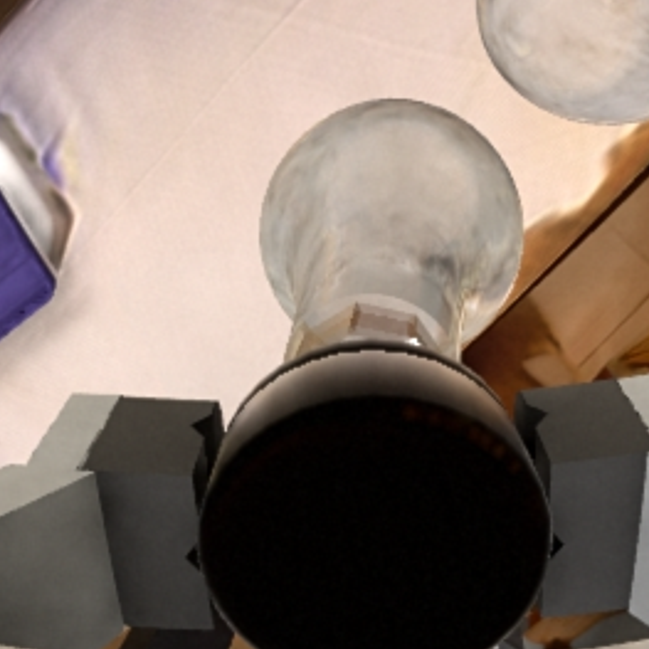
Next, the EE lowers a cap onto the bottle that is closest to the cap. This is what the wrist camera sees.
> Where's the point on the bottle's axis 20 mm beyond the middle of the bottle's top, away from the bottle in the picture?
(355, 459)
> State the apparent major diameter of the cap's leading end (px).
301
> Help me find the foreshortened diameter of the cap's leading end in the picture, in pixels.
258
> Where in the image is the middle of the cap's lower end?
(371, 475)
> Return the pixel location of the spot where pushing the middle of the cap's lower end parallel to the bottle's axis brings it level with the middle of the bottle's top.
(385, 363)
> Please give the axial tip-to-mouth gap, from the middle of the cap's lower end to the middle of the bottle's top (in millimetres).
38.2
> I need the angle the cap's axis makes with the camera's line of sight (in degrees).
26
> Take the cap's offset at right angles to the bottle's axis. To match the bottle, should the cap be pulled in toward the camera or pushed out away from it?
Pushed out
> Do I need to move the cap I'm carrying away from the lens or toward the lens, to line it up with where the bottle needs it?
I need to move it away from the lens.
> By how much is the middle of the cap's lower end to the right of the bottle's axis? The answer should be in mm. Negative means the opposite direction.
1.9
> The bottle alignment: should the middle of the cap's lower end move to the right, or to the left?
Left
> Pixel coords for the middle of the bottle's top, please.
(365, 404)
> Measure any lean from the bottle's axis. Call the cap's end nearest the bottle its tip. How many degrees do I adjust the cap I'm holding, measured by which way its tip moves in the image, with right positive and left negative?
5°
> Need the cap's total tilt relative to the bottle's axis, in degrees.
5
